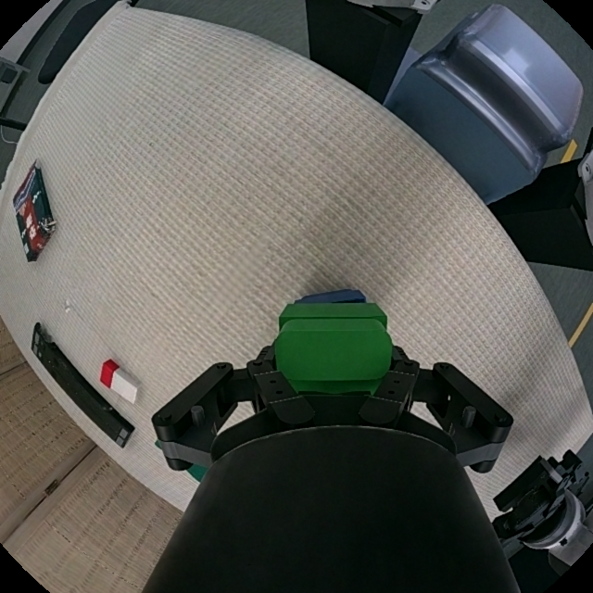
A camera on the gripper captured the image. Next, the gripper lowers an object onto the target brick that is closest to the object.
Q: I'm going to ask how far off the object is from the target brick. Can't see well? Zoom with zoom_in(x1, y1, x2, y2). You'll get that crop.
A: zoom_in(240, 230, 430, 420)
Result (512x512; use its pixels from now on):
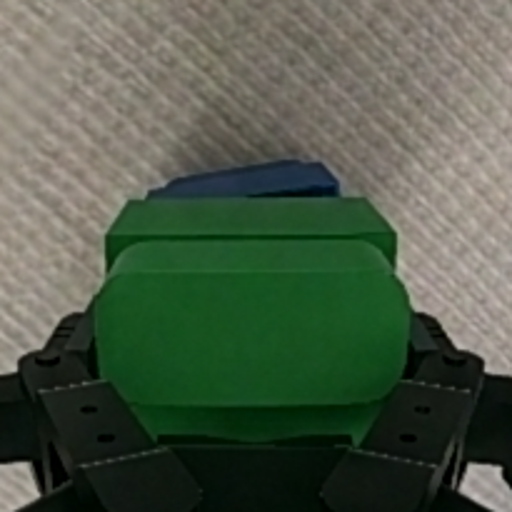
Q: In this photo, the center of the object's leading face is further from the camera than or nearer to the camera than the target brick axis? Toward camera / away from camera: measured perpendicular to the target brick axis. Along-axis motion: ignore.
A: Nearer
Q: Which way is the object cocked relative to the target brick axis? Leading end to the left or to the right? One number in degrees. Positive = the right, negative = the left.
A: 1
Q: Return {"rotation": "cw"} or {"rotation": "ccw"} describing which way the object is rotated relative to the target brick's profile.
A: {"rotation": "cw"}
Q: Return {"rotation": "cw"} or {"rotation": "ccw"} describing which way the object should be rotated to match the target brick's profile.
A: {"rotation": "ccw"}
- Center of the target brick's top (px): (253, 292)
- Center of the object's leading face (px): (247, 310)
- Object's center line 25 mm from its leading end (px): (248, 348)
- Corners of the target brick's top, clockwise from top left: (137, 212), (338, 179), (359, 364), (172, 392)
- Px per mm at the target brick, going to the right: 3.2
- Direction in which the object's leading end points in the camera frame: [0.11, -0.19, 0.98]
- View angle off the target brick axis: 20°
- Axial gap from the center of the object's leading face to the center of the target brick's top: 31.9 mm
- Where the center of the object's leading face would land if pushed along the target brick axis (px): (242, 274)
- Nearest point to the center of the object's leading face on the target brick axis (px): (258, 331)
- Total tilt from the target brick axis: 1°
